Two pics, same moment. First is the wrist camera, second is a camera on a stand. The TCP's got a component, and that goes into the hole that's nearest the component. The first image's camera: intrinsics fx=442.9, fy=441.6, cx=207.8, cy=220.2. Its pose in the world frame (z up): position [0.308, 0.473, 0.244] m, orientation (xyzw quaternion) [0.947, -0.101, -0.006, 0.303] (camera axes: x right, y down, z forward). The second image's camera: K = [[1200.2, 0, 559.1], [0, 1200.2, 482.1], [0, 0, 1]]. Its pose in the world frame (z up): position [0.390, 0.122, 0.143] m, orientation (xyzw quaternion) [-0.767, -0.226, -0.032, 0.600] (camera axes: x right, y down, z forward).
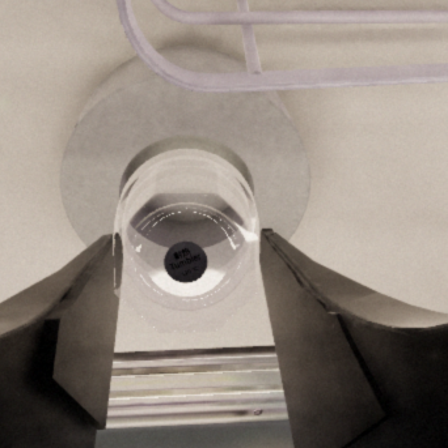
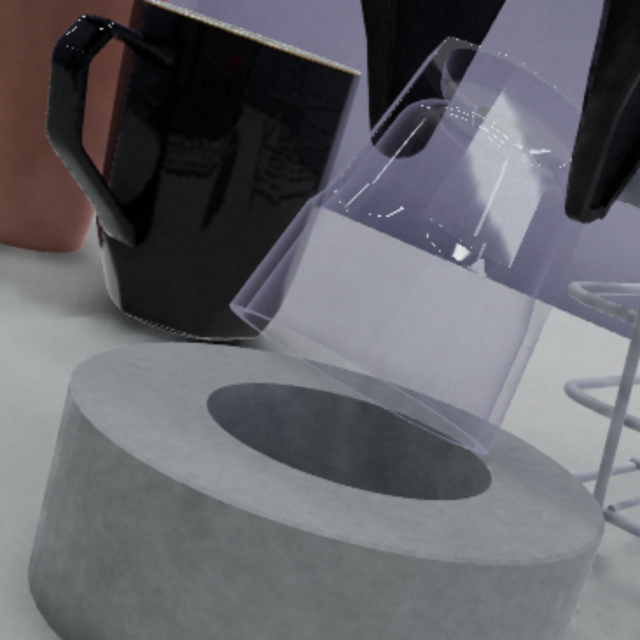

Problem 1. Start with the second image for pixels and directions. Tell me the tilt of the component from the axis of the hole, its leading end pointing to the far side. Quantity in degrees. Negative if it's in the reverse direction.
-20

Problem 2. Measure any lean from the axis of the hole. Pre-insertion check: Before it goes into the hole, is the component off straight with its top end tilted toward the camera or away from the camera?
Its top end is tilted 20° away from the camera.

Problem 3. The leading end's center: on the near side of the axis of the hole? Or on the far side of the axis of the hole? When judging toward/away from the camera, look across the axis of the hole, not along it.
Near side

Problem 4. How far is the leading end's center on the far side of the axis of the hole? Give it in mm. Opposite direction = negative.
-2.3

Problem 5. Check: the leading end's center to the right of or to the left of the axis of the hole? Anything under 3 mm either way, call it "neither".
neither

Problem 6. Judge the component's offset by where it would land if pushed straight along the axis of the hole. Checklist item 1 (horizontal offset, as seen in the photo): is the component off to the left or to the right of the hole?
Left
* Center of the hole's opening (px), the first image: [187, 197]
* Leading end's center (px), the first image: [187, 218]
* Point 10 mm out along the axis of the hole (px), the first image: [187, 209]
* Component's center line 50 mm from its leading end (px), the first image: [187, 246]
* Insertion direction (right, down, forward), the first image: [-0.05, -0.58, 0.82]
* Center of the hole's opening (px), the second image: [353, 437]
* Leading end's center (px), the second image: [361, 382]
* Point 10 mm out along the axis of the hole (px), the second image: [365, 396]
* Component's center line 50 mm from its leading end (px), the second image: [472, 188]
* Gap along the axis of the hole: 13.3 mm
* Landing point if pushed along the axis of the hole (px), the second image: [344, 438]
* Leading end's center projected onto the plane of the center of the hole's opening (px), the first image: [187, 202]
